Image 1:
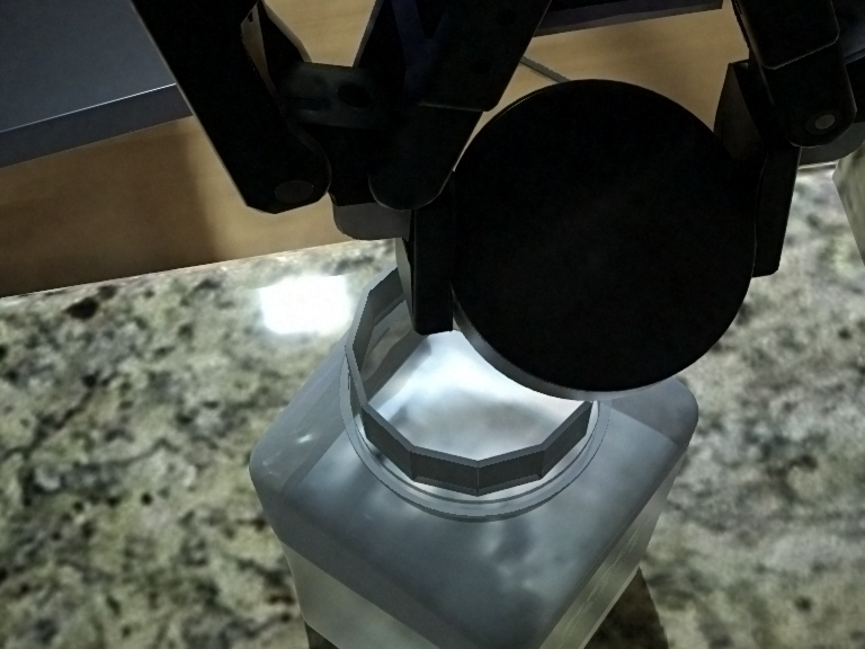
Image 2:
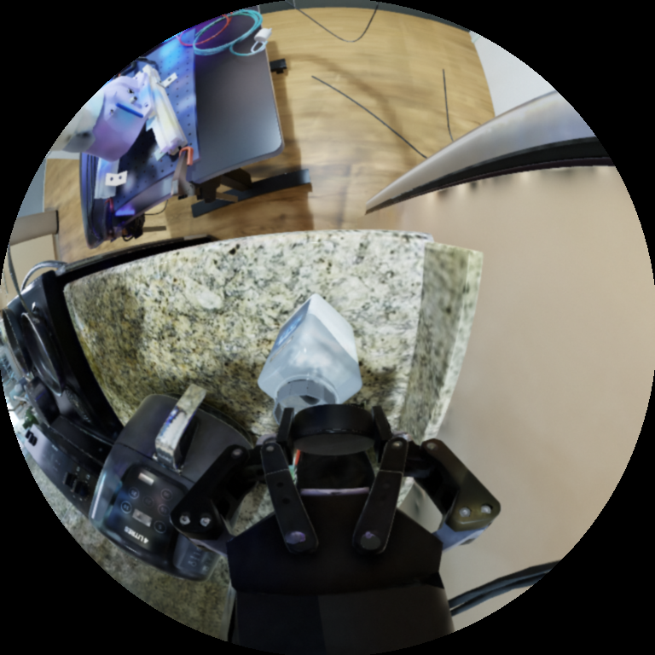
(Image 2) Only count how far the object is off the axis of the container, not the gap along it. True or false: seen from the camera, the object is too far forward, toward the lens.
True
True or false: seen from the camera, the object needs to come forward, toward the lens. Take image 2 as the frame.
False
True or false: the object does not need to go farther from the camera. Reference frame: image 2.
False
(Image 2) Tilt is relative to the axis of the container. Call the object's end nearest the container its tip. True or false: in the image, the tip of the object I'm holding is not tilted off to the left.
False
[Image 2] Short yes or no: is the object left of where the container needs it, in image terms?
No
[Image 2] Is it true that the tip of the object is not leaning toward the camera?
No
